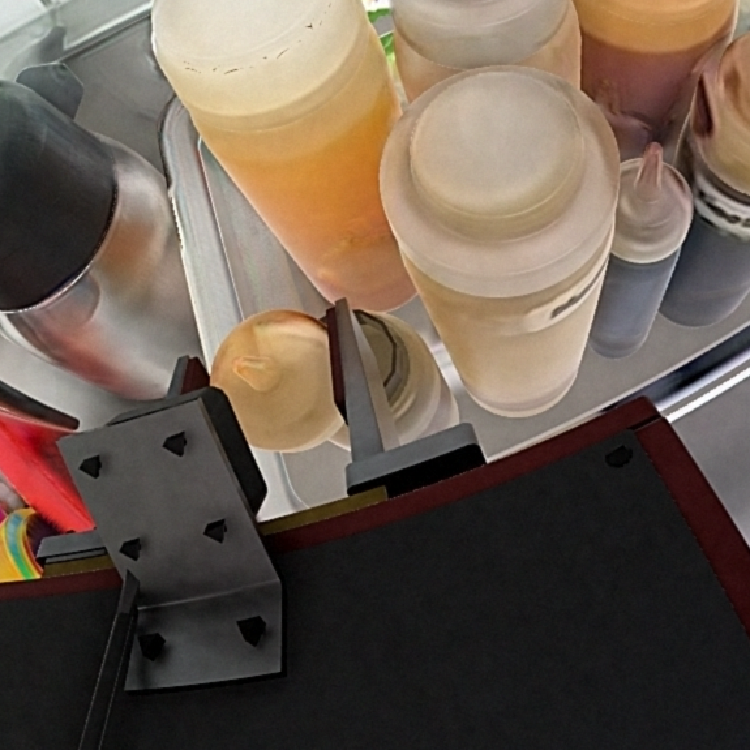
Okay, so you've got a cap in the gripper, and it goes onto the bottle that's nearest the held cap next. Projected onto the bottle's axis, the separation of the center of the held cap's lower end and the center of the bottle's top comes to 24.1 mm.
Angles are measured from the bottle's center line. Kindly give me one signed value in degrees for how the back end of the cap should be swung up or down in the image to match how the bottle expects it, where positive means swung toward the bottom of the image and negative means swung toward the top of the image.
-6°
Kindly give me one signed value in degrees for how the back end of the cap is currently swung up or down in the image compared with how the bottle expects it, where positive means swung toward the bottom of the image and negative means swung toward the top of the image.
+6°
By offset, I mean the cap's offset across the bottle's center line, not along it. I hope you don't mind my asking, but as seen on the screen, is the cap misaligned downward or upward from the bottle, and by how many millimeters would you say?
Downward, 13 mm
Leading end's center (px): (290, 384)
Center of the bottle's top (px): (344, 358)
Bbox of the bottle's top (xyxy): [293, 309, 396, 410]
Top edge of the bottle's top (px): (342, 309)
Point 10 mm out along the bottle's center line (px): (336, 351)
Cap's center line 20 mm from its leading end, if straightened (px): (267, 368)
